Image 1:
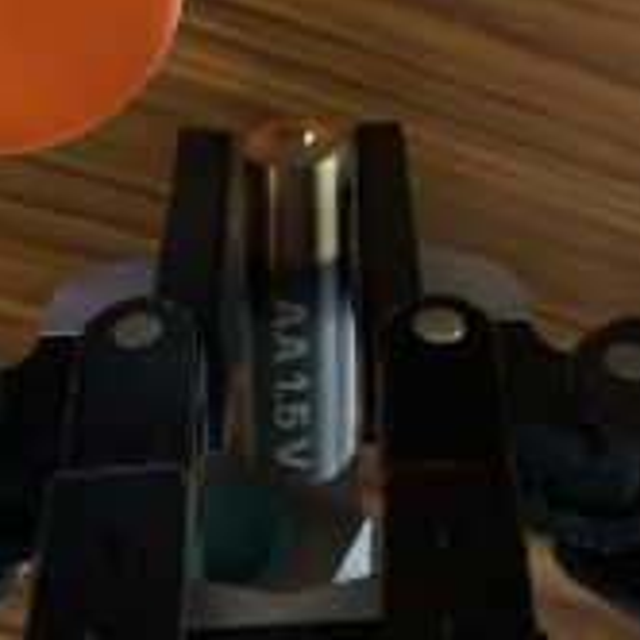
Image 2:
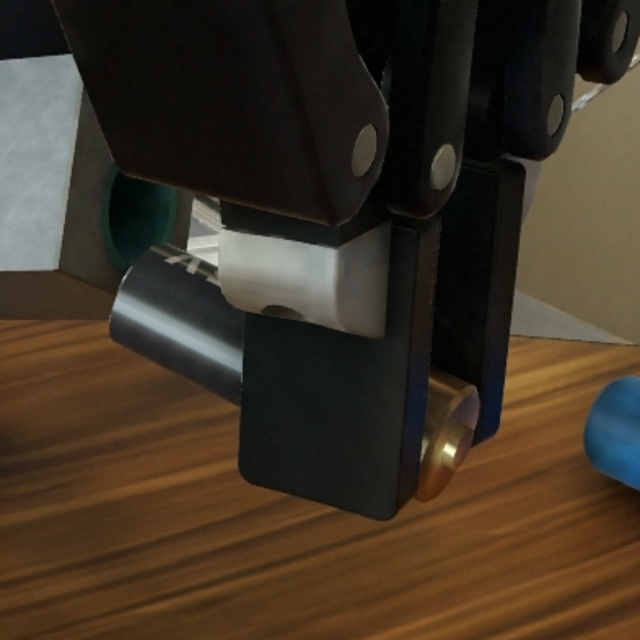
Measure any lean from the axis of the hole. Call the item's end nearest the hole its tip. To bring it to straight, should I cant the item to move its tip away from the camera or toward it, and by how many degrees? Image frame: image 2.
Tip away from the camera, 6°
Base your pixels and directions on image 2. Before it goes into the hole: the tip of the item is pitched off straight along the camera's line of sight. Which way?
Toward the lens
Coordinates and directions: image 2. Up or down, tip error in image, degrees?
Up 23°
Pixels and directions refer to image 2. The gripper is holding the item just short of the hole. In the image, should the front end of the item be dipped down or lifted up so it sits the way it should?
down
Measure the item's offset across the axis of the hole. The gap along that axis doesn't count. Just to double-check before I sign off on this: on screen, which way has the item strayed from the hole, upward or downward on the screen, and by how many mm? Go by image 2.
Downward, 11.3 mm
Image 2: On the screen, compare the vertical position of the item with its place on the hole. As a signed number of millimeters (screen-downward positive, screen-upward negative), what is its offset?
+11.3 mm
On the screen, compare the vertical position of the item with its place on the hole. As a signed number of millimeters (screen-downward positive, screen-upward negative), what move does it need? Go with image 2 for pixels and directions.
-11.3 mm
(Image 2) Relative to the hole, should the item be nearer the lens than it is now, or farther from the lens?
Farther
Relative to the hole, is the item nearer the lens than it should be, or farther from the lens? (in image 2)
Nearer
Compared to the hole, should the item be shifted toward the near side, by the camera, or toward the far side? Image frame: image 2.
Toward the far side, 8.3 mm.
